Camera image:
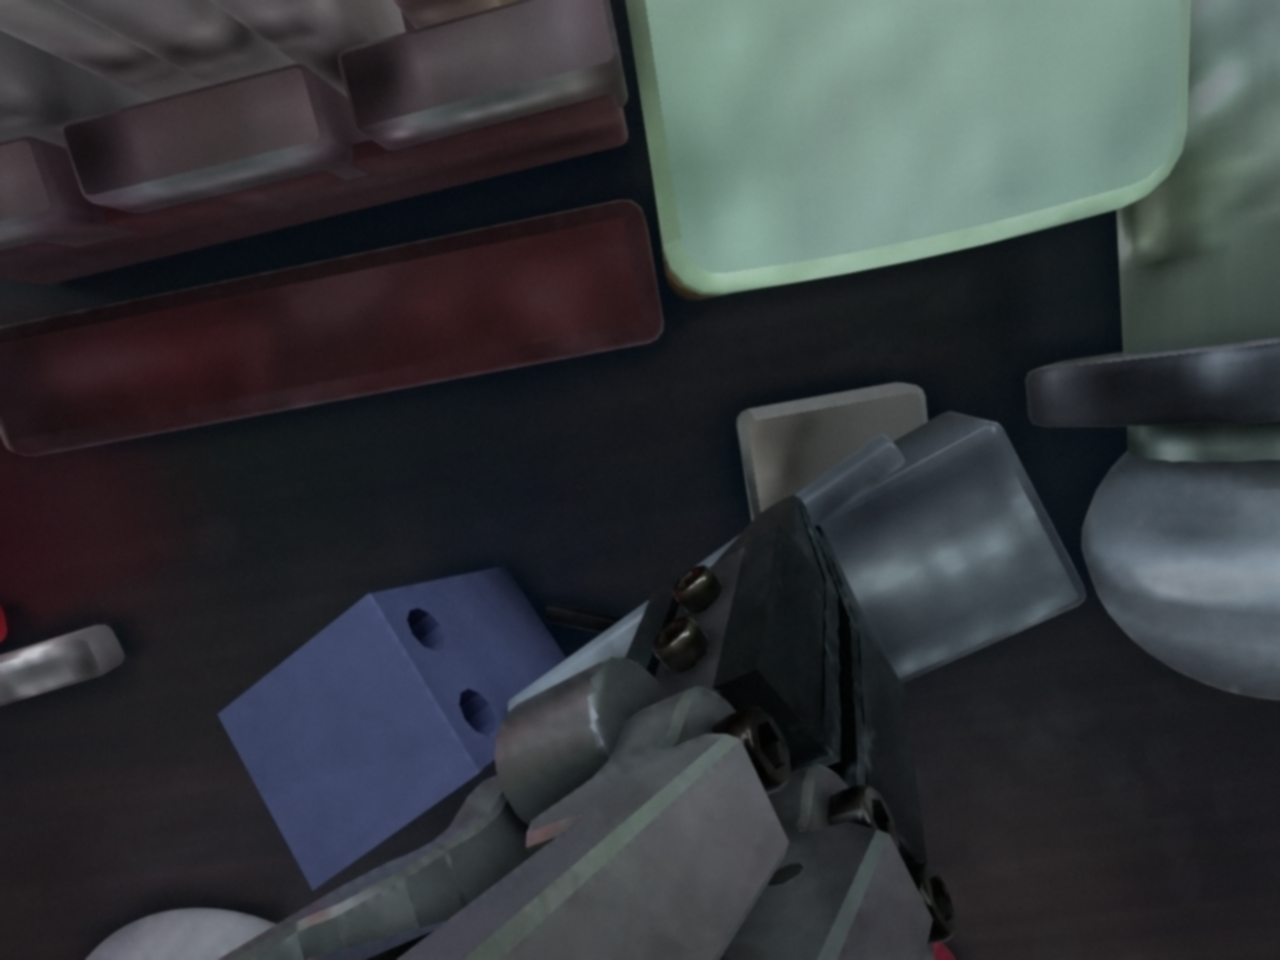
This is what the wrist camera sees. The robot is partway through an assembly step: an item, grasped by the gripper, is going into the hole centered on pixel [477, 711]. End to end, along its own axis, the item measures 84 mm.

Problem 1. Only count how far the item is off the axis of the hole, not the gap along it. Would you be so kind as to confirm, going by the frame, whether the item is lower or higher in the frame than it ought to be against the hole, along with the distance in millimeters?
Lower, 4.8 mm
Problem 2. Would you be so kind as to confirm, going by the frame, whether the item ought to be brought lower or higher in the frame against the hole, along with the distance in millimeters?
Higher, 4.8 mm
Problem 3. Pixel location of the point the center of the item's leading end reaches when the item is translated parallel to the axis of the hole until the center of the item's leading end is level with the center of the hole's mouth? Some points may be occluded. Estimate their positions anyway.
[508, 721]
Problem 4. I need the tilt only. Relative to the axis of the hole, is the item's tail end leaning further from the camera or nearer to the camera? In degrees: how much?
1 degree nearer
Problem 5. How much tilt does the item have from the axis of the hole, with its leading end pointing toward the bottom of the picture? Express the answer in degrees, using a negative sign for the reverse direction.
0
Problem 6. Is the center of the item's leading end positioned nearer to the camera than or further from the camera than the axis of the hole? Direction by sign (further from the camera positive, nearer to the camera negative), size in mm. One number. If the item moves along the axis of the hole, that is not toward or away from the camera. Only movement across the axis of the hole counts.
7.1
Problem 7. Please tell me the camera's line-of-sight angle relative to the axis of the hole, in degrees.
58
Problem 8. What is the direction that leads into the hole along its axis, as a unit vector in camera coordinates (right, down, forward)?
[-0.78, 0.60, 0.17]
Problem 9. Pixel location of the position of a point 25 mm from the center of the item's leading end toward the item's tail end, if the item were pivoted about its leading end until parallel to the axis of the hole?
[619, 641]
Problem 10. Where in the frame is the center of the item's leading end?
[517, 714]
